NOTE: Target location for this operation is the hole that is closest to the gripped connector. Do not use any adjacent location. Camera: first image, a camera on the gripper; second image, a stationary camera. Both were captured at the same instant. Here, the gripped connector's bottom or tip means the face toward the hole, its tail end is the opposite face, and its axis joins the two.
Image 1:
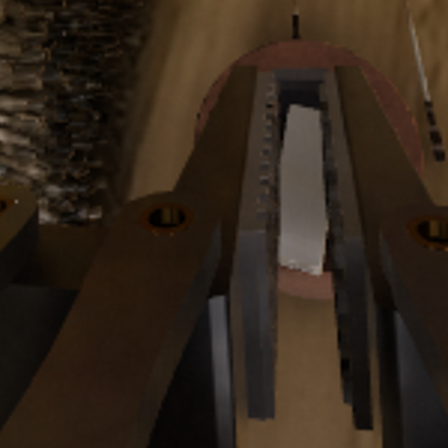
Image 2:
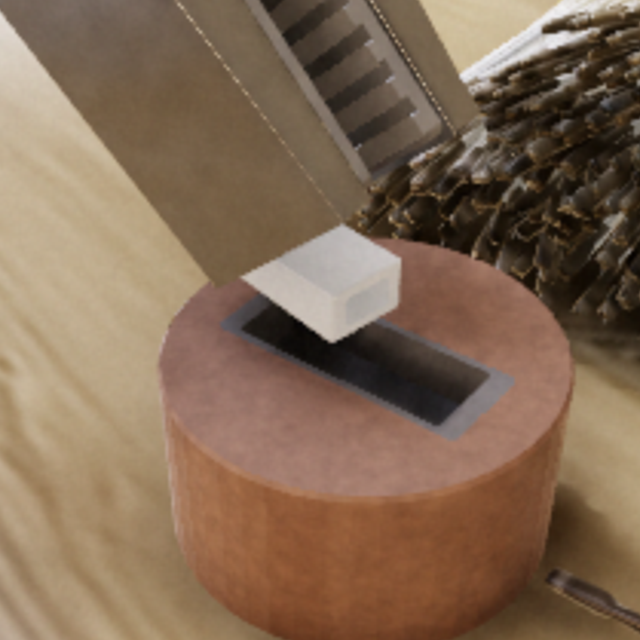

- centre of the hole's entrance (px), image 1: [304, 144]
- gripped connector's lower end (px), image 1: [305, 190]
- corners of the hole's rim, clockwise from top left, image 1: [276, 79], [325, 79], [335, 219], [280, 217]
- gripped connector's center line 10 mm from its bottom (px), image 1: [303, 174]
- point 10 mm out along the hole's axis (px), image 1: [301, 127]
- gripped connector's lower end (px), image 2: [287, 271]
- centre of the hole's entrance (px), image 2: [361, 351]
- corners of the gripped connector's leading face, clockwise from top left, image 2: [184, 239], [249, 206], [401, 307], [332, 346]
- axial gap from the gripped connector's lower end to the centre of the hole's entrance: 6.6 mm
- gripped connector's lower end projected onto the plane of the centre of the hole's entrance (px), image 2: [288, 317]
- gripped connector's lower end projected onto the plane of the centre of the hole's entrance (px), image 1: [306, 200]
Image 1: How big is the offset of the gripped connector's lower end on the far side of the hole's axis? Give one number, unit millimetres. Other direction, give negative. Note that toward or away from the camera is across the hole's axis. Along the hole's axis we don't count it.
-10.4
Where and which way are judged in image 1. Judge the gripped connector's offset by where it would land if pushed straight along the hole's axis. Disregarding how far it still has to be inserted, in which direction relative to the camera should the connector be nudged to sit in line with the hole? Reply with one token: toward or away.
away
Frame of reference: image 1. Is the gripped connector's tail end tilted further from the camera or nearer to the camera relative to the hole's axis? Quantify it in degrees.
0.0°
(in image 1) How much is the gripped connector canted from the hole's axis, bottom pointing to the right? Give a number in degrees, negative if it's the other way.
-1.5
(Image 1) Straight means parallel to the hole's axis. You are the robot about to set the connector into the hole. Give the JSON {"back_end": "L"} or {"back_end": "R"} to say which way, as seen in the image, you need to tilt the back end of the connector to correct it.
{"back_end": "L"}
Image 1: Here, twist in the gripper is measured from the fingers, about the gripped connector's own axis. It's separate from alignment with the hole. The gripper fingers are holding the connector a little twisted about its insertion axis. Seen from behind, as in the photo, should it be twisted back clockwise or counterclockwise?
Counterclockwise
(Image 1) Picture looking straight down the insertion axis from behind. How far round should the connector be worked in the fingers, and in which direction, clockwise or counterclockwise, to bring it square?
11.8° counterclockwise
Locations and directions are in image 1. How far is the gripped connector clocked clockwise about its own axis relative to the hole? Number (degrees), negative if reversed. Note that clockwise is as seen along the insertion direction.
11.9
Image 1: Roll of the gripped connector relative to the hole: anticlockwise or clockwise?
clockwise
